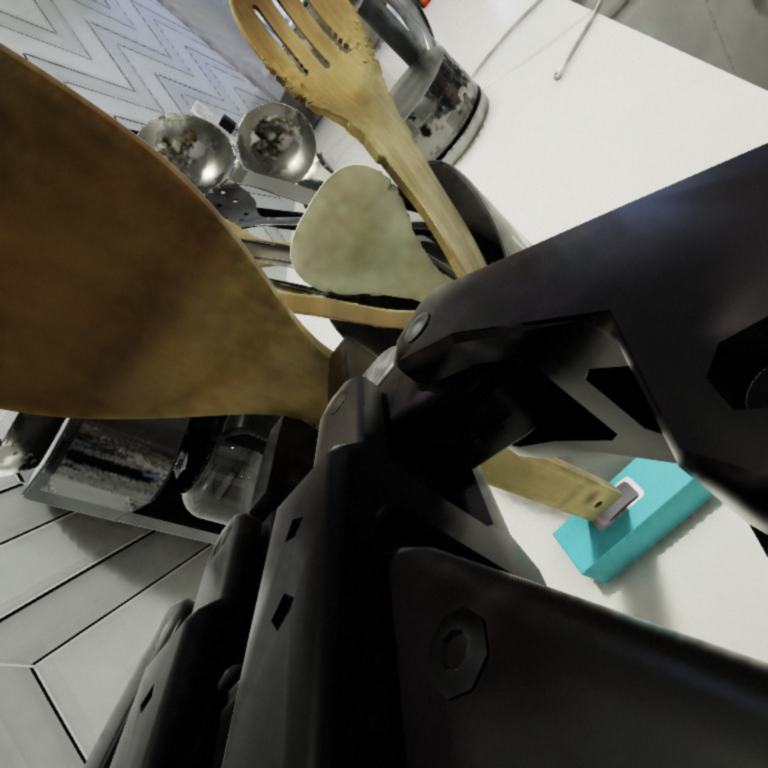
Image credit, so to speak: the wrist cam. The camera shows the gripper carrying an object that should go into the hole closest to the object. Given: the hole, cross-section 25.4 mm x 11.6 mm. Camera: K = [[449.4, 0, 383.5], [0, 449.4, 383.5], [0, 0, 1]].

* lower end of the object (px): (603, 503)
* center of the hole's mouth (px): (613, 503)
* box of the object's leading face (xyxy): [587, 487, 621, 519]
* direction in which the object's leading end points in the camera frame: [0.71, 0.34, 0.62]
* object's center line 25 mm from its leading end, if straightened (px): (580, 489)
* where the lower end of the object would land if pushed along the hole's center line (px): (604, 503)

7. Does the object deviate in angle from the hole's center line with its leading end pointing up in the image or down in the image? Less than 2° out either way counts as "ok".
up

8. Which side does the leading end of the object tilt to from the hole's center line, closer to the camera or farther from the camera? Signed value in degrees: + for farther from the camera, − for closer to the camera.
6

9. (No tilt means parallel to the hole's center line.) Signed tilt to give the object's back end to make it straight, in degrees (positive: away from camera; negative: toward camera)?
+6°

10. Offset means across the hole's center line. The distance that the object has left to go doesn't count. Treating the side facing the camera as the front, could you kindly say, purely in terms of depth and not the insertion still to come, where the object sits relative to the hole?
Behind it
